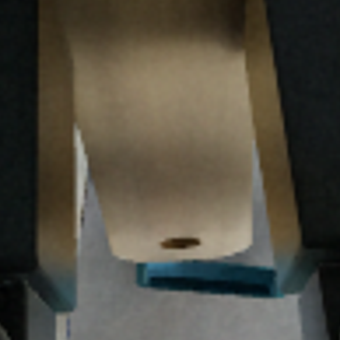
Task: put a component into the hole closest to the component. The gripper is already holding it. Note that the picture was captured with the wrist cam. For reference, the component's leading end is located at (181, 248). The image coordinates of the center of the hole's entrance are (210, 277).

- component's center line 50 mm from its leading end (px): (174, 163)
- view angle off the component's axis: 16.3°
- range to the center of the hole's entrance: 18.0 cm

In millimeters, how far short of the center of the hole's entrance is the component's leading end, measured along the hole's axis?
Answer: Hard to tell from nearly end-on: roughly 0 to 19 mm. A side view would help.
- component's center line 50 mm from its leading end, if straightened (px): (181, 165)
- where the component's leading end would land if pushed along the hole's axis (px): (181, 258)

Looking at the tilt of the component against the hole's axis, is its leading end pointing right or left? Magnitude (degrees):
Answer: right, 1.2°

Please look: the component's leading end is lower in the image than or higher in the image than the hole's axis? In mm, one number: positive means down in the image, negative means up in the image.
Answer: -4.6

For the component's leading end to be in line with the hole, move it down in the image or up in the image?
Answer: down

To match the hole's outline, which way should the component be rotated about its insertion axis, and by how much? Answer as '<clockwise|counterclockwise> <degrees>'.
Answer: clockwise 8.1

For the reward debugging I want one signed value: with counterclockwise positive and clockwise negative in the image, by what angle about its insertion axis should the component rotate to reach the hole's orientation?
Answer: -8.1°

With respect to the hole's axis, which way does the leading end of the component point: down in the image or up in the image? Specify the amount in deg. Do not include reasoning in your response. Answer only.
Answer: down, 0.5°
